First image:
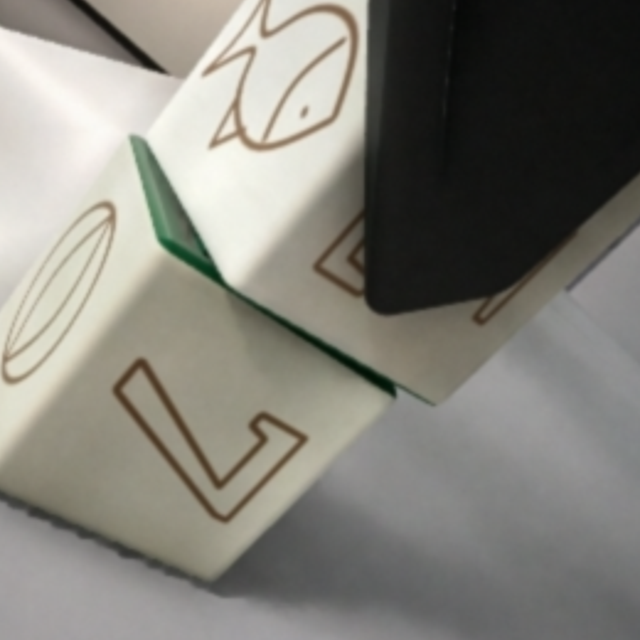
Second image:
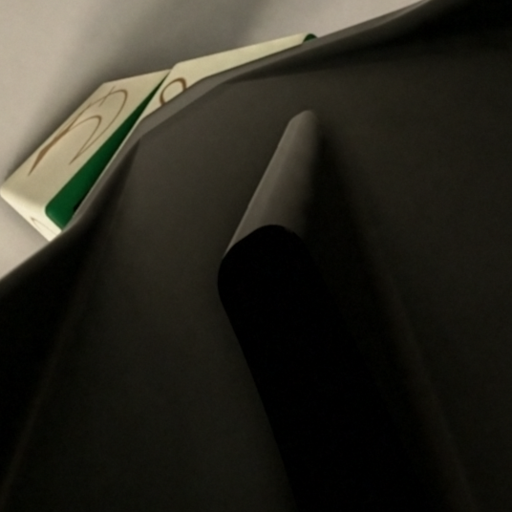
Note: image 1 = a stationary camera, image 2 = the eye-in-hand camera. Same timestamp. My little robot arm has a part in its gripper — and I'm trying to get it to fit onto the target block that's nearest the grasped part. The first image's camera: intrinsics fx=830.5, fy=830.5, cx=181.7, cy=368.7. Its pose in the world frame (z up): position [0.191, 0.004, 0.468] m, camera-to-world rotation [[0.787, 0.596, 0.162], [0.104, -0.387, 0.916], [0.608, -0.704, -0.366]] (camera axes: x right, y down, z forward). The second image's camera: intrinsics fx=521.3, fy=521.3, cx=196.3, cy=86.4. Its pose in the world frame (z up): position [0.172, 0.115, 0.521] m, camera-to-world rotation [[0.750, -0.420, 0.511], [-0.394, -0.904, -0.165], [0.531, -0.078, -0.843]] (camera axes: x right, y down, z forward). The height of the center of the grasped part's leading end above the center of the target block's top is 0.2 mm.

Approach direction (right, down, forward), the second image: [-0.53, 0.08, 0.84]

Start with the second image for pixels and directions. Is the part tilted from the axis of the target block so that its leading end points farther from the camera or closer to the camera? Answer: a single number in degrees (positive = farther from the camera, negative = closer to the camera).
0
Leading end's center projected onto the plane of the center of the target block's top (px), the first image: (282, 273)
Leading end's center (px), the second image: (194, 193)
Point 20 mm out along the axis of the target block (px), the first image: (394, 92)

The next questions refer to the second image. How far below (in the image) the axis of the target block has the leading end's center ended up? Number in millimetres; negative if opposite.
-2

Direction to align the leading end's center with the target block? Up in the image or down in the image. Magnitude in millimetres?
Down, 2 mm
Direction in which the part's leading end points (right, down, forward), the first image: [-0.61, 0.71, 0.37]
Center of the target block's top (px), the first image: (258, 253)

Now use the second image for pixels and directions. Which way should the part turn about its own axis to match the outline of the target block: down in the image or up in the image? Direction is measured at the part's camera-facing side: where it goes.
Up

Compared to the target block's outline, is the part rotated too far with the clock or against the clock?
against
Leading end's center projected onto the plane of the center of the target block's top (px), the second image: (193, 193)
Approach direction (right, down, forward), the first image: [-0.61, 0.70, 0.37]
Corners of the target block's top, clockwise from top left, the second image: (176, 64), (281, 191), (177, 342), (38, 211)
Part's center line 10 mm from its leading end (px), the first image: (349, 196)
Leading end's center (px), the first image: (283, 272)

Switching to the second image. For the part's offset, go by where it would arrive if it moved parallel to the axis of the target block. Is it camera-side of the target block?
No.

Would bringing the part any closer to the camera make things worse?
No
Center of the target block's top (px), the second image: (176, 200)
